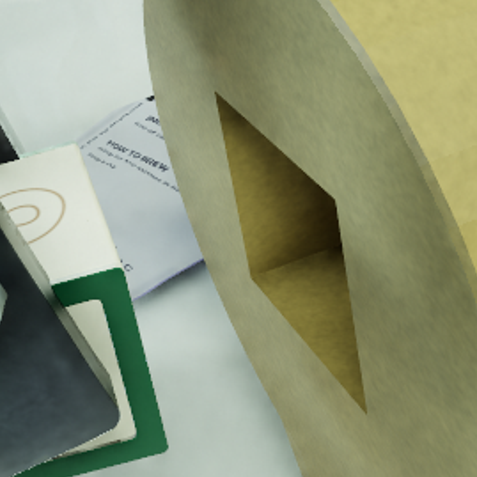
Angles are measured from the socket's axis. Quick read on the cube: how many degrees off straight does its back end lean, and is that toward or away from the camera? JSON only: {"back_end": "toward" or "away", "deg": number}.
{"back_end": "away", "deg": 7}
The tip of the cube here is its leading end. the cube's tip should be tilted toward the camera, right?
no
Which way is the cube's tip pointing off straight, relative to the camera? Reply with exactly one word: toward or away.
toward
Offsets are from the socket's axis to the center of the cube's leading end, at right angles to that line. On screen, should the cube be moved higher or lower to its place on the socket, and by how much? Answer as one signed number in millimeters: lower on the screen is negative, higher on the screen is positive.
-2.2 mm
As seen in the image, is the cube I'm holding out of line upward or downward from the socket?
upward
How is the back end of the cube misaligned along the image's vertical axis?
Tilted up
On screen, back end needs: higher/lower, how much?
Lower, 5°
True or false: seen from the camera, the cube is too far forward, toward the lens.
True
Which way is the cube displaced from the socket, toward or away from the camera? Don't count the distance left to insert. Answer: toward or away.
toward
